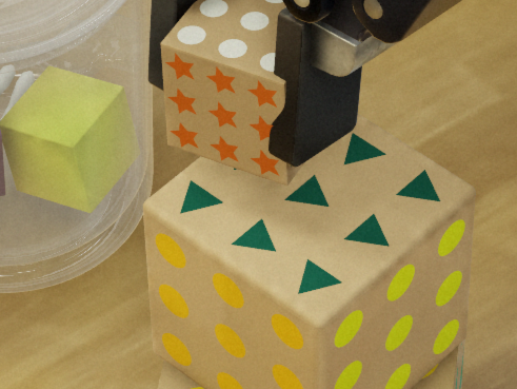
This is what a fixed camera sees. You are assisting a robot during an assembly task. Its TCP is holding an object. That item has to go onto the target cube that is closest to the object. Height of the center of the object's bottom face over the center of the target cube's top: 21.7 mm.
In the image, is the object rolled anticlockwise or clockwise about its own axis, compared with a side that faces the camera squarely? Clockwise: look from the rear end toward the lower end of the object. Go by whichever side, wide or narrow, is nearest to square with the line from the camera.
clockwise
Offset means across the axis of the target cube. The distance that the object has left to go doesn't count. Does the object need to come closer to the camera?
Yes.
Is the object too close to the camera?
No.
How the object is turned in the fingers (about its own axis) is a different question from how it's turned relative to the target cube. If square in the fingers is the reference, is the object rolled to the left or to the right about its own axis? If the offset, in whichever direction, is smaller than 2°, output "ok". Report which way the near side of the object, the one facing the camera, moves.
right
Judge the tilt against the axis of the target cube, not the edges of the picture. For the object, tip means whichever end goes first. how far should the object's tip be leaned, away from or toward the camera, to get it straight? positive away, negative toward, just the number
+3.9°
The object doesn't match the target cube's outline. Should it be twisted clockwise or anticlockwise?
clockwise
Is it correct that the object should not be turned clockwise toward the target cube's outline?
No
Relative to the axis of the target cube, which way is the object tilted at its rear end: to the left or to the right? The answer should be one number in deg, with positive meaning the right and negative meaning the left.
-0.7
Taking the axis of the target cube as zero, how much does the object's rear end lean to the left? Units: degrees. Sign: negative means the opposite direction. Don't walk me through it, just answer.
0.7
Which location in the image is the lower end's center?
(258,125)
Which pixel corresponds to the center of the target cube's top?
(309,193)
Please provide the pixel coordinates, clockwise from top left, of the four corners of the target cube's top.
(140,200), (300,72), (478,186), (319,324)
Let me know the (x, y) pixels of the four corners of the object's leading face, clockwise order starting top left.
(230,65), (349,104), (287,188), (166,146)
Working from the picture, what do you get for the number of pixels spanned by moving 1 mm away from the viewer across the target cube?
3.3
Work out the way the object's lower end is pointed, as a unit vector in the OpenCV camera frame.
[0.03, 0.71, 0.70]
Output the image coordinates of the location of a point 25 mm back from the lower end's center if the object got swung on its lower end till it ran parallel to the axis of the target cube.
(256,43)
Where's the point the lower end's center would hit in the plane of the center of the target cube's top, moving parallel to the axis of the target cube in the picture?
(259,192)
